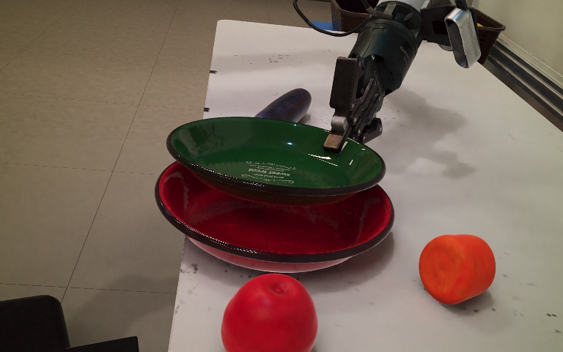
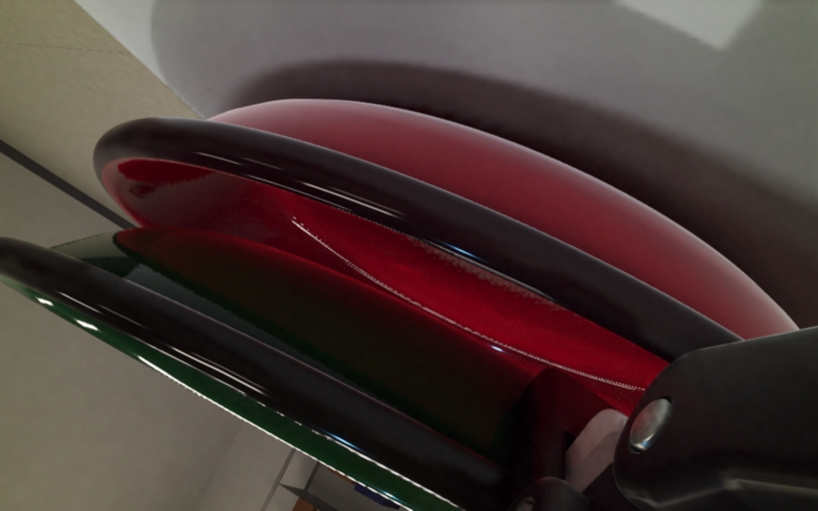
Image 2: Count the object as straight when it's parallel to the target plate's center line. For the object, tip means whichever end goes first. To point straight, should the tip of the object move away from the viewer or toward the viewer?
toward
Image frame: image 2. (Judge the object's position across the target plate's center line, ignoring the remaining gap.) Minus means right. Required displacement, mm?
-10.5 mm
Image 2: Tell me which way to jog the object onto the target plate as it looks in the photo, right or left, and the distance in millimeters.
Right, 10.5 millimeters
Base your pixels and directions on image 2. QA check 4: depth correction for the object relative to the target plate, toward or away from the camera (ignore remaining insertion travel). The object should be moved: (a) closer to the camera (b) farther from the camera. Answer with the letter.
b
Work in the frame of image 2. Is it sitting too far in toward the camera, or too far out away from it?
Too far in toward the camera
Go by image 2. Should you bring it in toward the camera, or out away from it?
Out away from it
